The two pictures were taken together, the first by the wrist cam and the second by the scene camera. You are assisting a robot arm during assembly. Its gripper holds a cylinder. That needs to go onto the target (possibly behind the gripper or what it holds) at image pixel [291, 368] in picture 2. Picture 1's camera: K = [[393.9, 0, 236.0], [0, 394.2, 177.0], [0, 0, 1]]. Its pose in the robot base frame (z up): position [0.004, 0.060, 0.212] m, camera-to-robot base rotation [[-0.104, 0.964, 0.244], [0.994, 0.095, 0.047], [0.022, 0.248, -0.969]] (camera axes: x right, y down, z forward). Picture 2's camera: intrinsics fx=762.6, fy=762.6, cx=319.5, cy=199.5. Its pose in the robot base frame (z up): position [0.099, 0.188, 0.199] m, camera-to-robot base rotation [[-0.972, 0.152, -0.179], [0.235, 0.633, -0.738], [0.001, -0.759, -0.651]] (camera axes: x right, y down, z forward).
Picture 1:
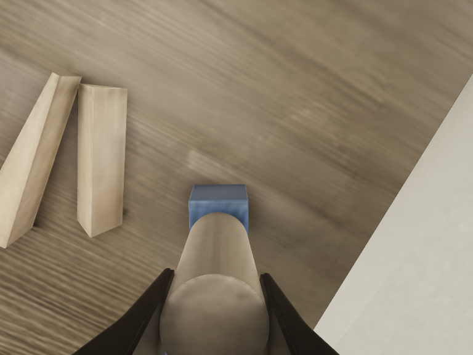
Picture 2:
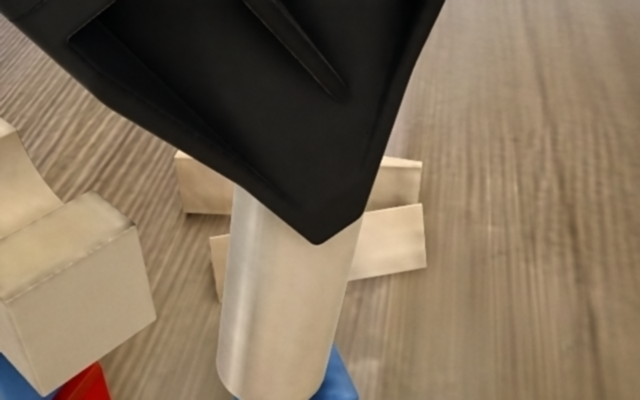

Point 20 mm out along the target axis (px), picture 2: [289, 320]
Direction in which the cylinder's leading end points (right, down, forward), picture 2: [-0.15, 0.78, 0.61]
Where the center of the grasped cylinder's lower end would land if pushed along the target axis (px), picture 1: [218, 238]
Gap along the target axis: 4.1 mm
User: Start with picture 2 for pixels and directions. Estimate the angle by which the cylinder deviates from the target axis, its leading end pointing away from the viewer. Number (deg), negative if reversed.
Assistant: -2
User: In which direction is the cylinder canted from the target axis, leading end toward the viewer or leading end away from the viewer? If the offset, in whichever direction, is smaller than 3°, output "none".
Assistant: none
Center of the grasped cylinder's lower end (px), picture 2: [271, 363]
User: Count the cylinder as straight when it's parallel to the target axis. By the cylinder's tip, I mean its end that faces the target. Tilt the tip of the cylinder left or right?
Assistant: Right
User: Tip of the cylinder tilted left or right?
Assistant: Left
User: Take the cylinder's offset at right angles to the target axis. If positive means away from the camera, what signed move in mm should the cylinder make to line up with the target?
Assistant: +1.1 mm
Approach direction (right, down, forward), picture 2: [0.00, 0.76, 0.65]
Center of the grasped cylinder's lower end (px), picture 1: [218, 241]
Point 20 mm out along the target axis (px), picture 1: [217, 244]
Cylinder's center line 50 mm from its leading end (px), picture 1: [216, 277]
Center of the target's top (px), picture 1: [218, 227]
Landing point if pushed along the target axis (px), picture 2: [271, 373]
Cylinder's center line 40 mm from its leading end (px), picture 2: [290, 253]
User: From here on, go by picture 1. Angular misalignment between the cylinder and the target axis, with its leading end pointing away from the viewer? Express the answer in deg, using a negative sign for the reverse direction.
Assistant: 9
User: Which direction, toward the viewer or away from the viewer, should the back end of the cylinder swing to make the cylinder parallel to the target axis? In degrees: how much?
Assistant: Away, 9°
